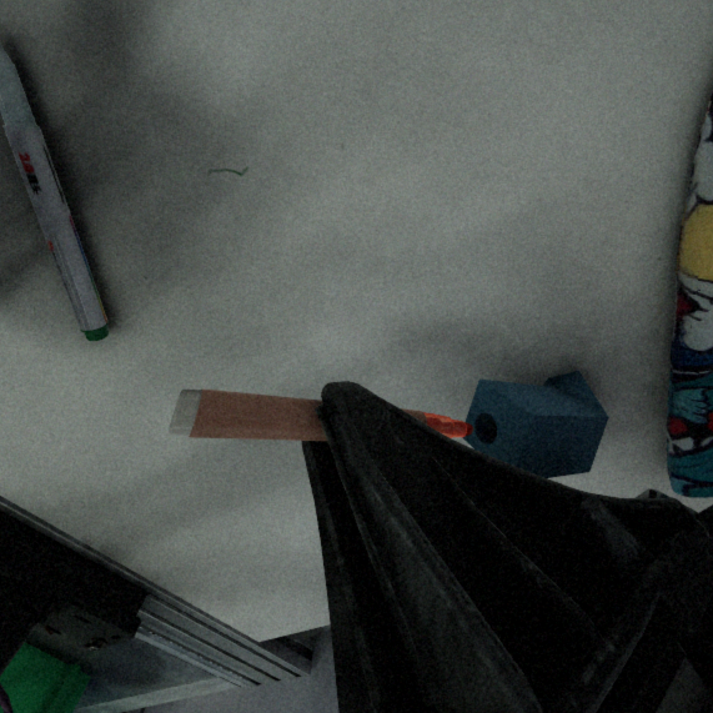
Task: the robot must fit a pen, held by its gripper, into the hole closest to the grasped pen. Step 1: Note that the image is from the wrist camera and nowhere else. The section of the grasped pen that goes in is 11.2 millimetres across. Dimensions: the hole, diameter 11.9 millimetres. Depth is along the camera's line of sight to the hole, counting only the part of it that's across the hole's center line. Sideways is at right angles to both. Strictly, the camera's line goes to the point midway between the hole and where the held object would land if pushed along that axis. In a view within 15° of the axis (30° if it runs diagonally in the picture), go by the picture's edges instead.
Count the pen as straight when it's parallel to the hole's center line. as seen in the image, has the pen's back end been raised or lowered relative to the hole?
it's been raised.
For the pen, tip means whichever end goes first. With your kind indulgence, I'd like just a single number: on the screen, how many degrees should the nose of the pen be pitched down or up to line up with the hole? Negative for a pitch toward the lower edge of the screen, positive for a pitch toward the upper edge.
+3°
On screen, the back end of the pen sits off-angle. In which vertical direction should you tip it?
Down
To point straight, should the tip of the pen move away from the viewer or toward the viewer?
away
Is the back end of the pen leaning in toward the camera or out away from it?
away
